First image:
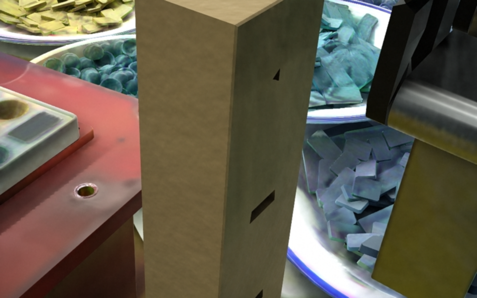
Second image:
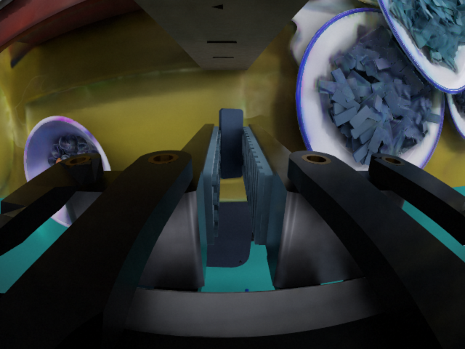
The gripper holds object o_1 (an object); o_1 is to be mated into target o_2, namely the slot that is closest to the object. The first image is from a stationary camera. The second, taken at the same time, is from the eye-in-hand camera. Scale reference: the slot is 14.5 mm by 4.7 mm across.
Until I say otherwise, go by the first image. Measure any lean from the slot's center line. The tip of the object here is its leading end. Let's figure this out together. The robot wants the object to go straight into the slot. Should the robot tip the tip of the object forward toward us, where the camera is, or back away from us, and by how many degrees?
Forward toward us, 5 degrees.

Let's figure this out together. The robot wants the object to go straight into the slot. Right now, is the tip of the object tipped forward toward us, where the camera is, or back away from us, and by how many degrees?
Back away from us, 5 degrees.

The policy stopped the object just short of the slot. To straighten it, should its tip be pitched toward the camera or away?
Its tip should be pitched toward the camera.

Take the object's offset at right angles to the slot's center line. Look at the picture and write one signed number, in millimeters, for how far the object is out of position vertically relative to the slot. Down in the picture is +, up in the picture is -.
-3.5 mm

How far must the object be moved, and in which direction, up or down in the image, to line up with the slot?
3.5 mm down

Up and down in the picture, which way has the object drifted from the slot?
Up

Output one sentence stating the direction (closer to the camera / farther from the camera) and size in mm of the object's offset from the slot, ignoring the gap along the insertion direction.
The object is 3.6 mm farther from the camera.

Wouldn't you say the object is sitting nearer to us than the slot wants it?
No

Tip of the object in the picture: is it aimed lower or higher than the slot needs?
lower
